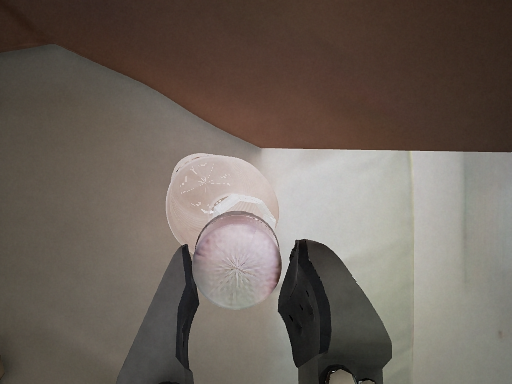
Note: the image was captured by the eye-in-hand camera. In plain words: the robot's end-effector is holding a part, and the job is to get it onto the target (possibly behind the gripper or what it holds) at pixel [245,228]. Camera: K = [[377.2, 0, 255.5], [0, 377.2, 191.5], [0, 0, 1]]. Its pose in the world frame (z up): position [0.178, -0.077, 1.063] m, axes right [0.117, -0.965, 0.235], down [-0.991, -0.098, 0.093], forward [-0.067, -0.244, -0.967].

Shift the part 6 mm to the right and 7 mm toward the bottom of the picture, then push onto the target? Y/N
No. That move goes the wrong way. Swing the part's back end 9 degrees to the right, pivoting on its leading end. Move the part 6 mm to the right and 7 mm toward the top of the picture. Then slide it straight on.
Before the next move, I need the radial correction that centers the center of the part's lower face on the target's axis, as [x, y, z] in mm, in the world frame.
[7.9, -5.0, 0.0]
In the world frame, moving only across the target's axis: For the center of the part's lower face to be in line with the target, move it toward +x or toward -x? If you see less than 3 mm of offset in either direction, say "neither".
+x
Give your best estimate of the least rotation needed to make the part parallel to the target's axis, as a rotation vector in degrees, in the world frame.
[9, 2, 0]
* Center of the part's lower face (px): x=237, y=252
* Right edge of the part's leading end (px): x=279, y=251
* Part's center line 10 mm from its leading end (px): x=238, y=259
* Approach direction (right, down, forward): [-0.24, -0.09, 0.97]
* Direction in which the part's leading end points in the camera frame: [-0.07, -0.11, 0.99]
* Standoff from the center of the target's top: 11 mm
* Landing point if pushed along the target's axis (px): x=232, y=245
